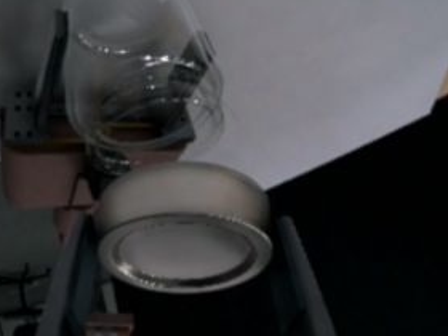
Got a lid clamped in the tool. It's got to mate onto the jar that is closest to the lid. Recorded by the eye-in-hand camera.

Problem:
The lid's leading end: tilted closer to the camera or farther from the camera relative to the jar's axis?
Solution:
farther
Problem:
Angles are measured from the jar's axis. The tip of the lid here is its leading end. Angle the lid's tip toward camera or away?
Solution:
toward
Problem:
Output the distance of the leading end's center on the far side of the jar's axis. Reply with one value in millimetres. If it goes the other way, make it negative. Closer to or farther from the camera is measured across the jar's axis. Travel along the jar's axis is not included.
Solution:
12.1
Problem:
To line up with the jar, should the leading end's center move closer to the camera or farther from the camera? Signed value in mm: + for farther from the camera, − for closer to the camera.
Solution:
-12.1
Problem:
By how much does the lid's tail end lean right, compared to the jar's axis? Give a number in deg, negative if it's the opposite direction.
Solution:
-13
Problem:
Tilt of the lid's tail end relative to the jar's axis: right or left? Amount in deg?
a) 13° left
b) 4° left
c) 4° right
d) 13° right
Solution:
a
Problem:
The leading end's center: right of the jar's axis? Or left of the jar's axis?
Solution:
right
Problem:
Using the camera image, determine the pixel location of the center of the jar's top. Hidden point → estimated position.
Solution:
[158, 144]
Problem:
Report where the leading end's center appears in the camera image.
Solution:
[184, 219]
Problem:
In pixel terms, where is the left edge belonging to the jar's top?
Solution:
[91, 163]
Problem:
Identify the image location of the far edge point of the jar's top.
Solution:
[166, 173]
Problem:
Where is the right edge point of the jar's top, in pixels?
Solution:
[225, 126]
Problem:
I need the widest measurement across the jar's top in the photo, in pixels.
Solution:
140
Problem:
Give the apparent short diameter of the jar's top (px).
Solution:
73
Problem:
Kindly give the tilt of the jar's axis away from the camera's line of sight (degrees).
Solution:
60
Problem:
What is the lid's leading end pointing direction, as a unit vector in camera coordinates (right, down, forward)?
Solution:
[-0.02, -0.78, 0.63]
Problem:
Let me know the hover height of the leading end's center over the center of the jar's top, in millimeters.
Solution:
31.8
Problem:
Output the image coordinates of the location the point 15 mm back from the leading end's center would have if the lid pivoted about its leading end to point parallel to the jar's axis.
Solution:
[193, 252]
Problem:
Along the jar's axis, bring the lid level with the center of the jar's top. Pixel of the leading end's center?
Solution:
[166, 155]
